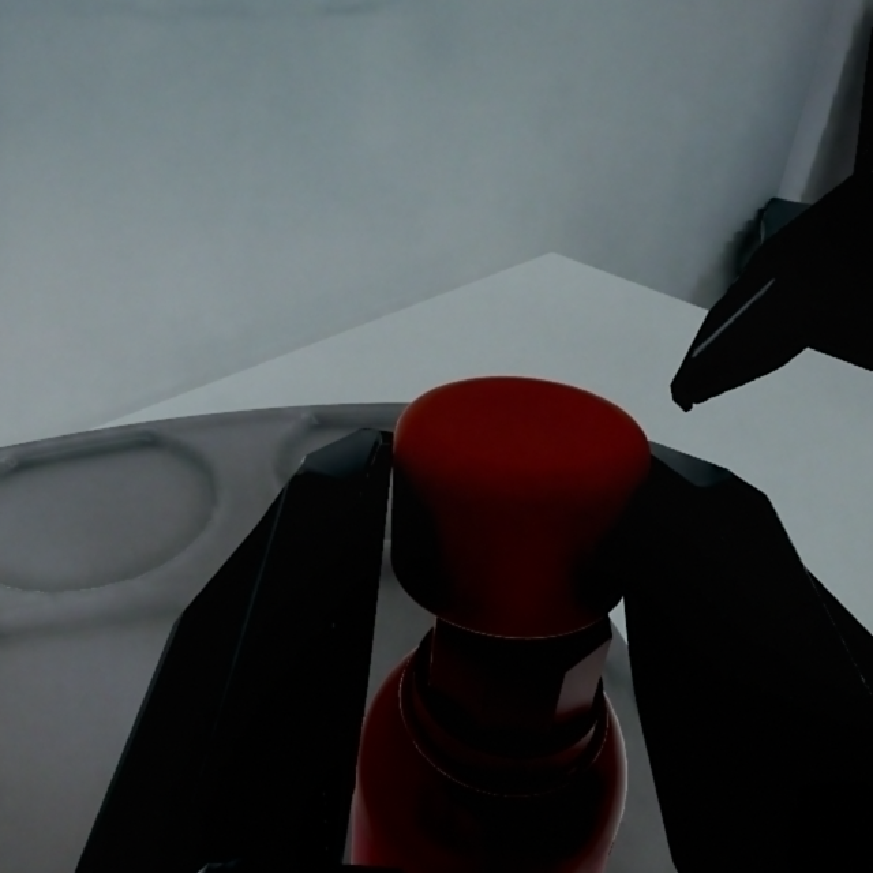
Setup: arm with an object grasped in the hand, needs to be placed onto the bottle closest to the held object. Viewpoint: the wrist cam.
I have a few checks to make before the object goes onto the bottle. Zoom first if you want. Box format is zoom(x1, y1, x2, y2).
zoom(340, 230, 750, 640)
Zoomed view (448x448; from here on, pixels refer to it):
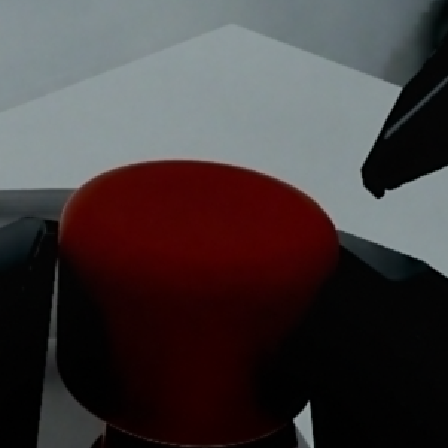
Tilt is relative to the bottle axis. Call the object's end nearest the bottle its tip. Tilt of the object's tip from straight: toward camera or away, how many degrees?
Toward, 6°
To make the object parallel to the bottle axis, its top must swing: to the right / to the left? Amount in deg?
3° right
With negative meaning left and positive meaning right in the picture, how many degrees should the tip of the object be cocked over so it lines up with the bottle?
-3°
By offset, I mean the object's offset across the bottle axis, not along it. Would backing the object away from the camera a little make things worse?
No
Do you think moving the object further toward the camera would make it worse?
Yes
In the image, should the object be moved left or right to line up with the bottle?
Right
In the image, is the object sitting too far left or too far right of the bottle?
Left
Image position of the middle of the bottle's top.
[201, 404]
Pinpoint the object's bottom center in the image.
[183, 360]
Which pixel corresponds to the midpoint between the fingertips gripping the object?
[187, 239]
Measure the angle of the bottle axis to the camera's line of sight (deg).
45
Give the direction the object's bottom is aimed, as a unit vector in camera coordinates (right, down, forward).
[-0.05, 0.89, 0.46]
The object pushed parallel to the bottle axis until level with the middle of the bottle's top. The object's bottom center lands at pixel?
[174, 411]
